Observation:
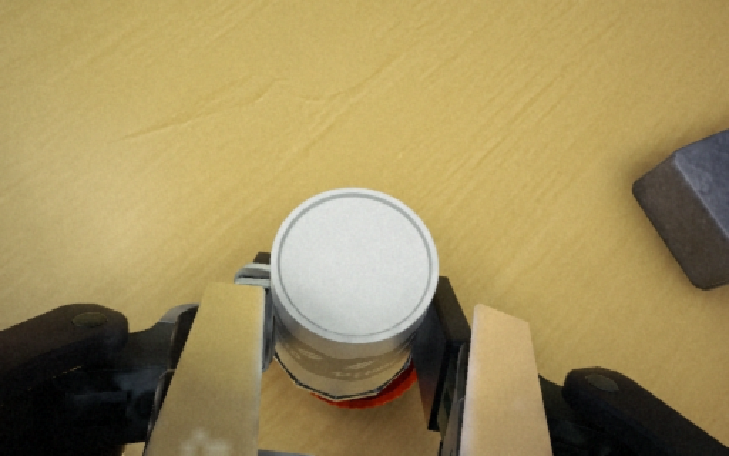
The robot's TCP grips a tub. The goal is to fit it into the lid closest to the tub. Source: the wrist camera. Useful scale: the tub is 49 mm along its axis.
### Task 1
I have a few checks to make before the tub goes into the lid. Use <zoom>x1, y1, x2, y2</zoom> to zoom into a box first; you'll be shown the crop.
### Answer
<zoom>240, 166, 530, 456</zoom>
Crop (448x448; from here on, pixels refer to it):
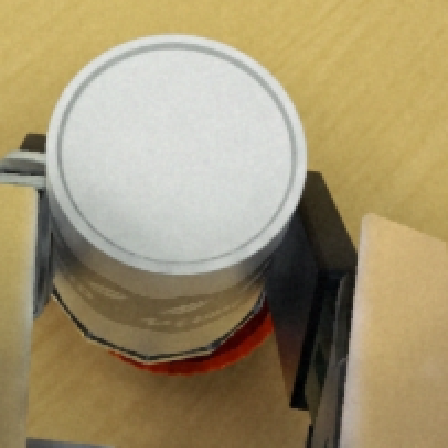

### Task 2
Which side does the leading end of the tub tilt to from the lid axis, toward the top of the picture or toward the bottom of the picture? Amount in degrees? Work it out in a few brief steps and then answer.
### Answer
Leading end at (159, 243)
30 mm back along its center line: (169, 191)
If it were straight, that would be at (163, 212)
The difference has a component of 21.5 px toward the top of the picture
At about 6.14 px/mm, that's 21.5 / 6.14 = 3.5 mm
Its rear end leans asin(3.5 / 30) = 7° that way, so its leading end points toward the bottom of the picture
=> 7° down

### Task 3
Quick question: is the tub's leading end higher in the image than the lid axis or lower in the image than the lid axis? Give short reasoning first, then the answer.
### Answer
Leading end at (159, 243), lid at (180, 248)
Gap along the axis ≈ 15.4 mm
Pushed straight in, it lands at (158, 254)
Its miss has a component of 6.3 px toward the bottom of the picture
Scale that way ≈ 4.68 px/mm
Offset = 6.3 / 4.68 = 1.3 mm
=> Lower

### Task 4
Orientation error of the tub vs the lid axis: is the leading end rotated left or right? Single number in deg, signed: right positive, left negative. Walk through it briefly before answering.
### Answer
Leading end at (159, 243)
30 mm back along its center line: (169, 191)
If it were straight, that would be at (163, 212)
The difference has a component of 5.9 px right
At about 6.25 px/mm, that's 5.9 / 6.25 = 0.9 mm
Its rear end leans asin(0.9 / 30) = 2° that way, so its leading end points left
=> -2

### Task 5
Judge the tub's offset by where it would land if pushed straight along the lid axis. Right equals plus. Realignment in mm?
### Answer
4.8 mm

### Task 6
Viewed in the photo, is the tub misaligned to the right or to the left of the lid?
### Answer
Left

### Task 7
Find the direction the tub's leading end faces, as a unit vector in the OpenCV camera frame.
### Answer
[-0.09, 0.45, 0.89]
